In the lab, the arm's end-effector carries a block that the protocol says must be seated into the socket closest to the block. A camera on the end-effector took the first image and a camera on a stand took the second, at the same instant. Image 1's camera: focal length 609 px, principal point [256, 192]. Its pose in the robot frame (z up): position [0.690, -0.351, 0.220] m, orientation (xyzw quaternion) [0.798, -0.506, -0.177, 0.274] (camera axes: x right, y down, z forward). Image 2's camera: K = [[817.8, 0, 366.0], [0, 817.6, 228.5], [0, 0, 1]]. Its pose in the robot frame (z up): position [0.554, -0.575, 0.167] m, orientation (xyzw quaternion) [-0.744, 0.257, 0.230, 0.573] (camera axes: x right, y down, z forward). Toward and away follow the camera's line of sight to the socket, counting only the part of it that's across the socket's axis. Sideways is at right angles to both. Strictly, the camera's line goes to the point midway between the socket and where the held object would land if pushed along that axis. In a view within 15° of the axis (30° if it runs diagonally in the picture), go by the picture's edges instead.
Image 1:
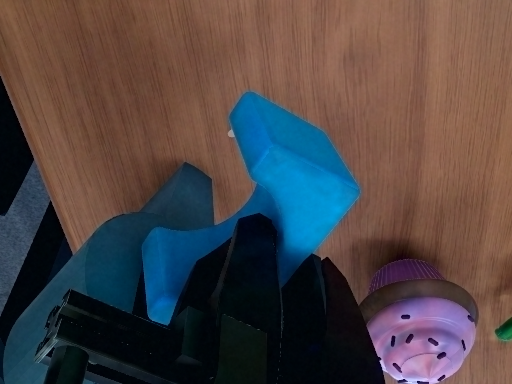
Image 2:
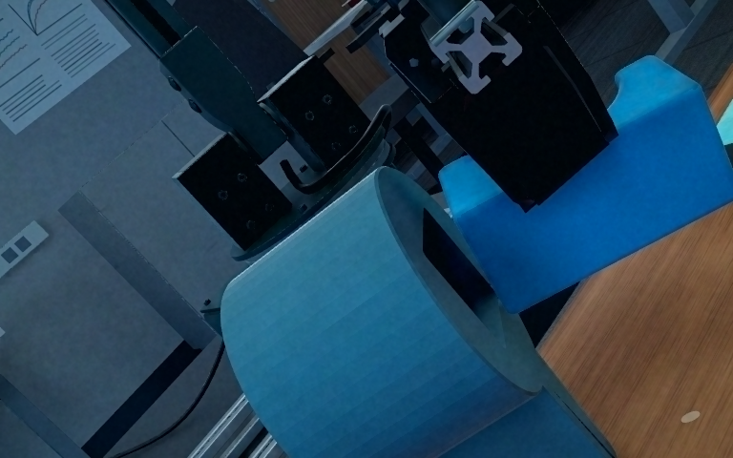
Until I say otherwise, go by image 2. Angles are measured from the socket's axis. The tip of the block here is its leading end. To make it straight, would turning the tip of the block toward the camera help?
No
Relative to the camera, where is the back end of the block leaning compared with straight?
Away from the camera
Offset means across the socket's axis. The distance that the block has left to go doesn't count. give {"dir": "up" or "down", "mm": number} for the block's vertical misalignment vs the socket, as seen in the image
{"dir": "up", "mm": 5}
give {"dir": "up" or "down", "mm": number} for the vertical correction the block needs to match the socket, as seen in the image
{"dir": "down", "mm": 5}
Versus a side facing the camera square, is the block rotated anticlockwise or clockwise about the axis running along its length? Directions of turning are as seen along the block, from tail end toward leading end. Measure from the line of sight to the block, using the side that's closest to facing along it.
anticlockwise
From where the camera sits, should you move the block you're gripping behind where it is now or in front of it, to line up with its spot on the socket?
In front
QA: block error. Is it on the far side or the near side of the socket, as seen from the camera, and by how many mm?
Far side, 1 mm
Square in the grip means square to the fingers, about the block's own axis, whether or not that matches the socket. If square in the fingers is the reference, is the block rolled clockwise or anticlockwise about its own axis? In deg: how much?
7° anticlockwise
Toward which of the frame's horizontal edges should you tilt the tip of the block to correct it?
Toward the bottom edge
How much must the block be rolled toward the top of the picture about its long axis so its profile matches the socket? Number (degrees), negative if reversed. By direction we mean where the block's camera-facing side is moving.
8
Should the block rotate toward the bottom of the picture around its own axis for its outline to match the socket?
no
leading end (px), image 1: [186, 297]
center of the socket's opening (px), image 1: [182, 299]
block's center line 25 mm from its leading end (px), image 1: [234, 235]
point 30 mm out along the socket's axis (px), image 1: [245, 243]
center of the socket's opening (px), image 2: [462, 274]
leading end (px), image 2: [470, 242]
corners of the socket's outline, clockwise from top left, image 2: [423, 205], [496, 292], [506, 351], [422, 253]
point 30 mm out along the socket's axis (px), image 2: [567, 202]
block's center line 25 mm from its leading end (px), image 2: [565, 193]
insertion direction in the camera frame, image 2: [-0.77, 0.57, 0.28]
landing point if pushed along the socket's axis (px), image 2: [450, 256]
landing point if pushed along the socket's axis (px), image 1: [174, 308]
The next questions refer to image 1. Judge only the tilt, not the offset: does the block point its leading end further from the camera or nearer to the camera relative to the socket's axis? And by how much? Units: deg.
7° nearer
